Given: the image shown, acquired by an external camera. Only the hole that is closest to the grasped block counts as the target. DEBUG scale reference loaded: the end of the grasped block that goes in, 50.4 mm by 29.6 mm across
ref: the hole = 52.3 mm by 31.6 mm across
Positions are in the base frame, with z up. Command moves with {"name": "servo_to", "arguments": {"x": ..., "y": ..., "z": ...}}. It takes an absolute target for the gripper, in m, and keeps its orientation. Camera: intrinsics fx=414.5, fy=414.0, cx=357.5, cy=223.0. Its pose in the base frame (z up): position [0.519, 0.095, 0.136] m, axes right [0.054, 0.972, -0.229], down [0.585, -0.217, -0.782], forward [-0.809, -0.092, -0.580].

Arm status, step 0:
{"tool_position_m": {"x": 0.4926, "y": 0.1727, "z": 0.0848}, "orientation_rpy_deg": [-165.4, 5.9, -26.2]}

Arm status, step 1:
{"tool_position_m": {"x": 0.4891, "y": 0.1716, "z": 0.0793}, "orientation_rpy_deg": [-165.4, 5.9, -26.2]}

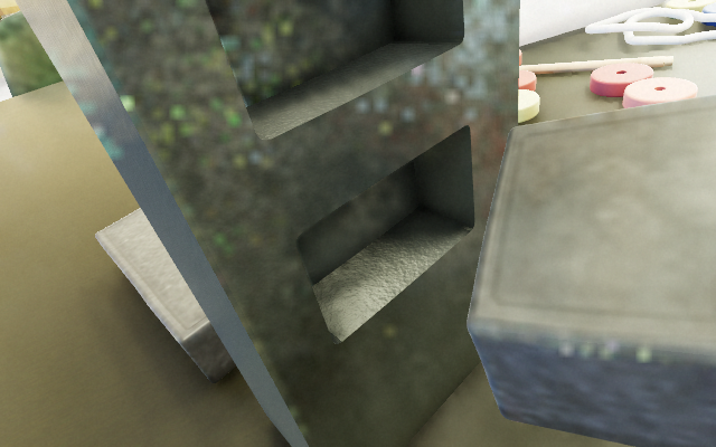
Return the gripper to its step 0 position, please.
{"name": "servo_to", "arguments": {"x": 0.4926, "y": 0.1727, "z": 0.0848}}
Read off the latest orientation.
[-165.4, 5.9, -26.2]
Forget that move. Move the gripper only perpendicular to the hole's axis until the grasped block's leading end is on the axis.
{"name": "servo_to", "arguments": {"x": 0.4910, "y": 0.1692, "z": 0.0787}}
